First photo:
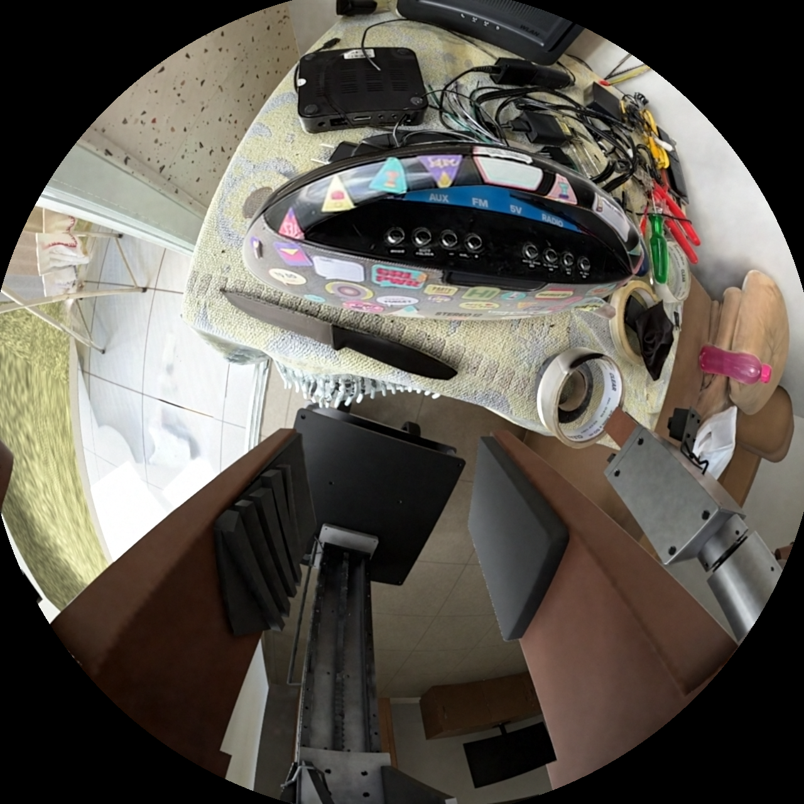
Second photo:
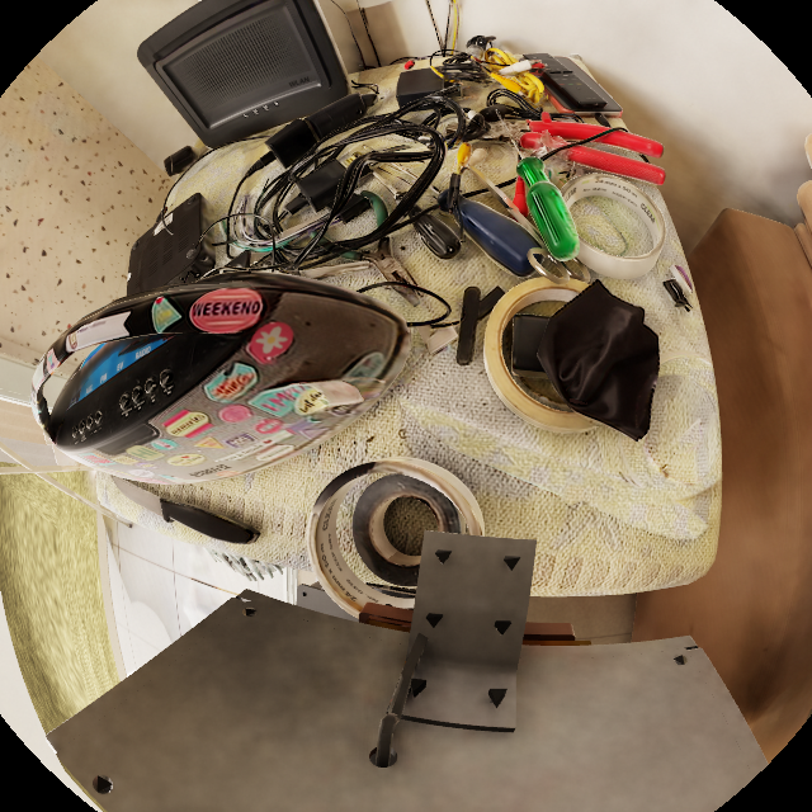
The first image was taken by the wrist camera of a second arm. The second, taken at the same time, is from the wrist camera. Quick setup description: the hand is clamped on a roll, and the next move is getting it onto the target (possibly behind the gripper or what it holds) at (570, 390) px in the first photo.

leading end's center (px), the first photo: [575, 392]
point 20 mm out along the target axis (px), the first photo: [583, 394]
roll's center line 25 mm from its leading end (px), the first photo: [591, 400]
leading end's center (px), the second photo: [402, 534]
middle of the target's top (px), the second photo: [404, 531]
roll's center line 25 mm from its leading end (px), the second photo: [390, 547]
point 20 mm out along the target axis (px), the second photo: [396, 536]
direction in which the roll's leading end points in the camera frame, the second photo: [0.22, 0.09, 0.97]
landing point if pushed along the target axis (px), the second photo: [405, 532]
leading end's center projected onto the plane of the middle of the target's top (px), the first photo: [570, 391]
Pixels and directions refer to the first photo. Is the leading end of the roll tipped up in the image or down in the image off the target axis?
up
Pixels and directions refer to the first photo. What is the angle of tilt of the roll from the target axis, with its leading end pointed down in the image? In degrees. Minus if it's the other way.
-5.9
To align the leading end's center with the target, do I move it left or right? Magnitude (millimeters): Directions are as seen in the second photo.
left, 0.5 mm
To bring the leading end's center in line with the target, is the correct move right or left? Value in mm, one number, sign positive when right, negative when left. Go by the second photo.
-0.5
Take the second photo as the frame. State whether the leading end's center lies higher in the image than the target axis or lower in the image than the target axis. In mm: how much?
lower, 0.8 mm
